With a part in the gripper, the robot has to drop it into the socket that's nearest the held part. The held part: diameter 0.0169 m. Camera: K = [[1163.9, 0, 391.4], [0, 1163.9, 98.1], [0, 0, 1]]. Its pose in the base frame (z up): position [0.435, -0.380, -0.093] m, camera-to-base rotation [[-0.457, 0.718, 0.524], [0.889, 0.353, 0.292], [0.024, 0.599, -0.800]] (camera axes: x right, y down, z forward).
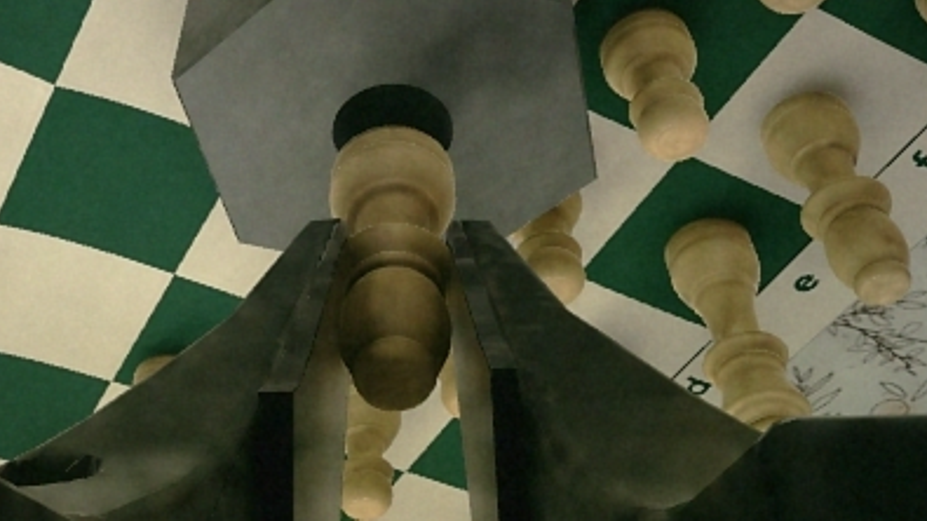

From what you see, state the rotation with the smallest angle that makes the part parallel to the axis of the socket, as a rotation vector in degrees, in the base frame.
[-5, 8, 0]

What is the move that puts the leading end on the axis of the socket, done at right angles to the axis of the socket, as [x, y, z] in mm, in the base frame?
[1.3, 1.1, 0.0]

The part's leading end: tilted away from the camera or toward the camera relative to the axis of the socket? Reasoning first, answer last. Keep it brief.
If it were straight, the part would be seen about 41° from end-on
It's seen about 31° from end-on
Its tail end leans 41 - 31 = 10° toward the camera, so its leading end points away from the camera
Answer: away

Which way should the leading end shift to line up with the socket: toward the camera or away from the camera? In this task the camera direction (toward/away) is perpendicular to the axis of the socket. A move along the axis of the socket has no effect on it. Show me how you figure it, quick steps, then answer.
Leading end at (392, 177), socket at (392, 132)
Gap along the axis ≈ 12.1 mm
Pushed straight in, it lands at (390, 123)
Its miss has a component of 8.9 px toward the camera
Scale that way ≈ 5.34 px/mm
Offset = 8.9 / 5.34 = 1.7 mm
Answer: away

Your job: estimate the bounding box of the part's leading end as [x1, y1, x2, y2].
[331, 124, 453, 229]

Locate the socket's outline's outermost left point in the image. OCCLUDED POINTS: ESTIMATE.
(332, 134)

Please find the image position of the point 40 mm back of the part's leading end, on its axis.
(395, 370)

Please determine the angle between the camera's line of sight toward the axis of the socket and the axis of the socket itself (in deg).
39 deg

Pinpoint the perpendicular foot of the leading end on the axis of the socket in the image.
(394, 186)

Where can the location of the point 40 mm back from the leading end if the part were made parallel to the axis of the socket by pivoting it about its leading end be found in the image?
(401, 414)
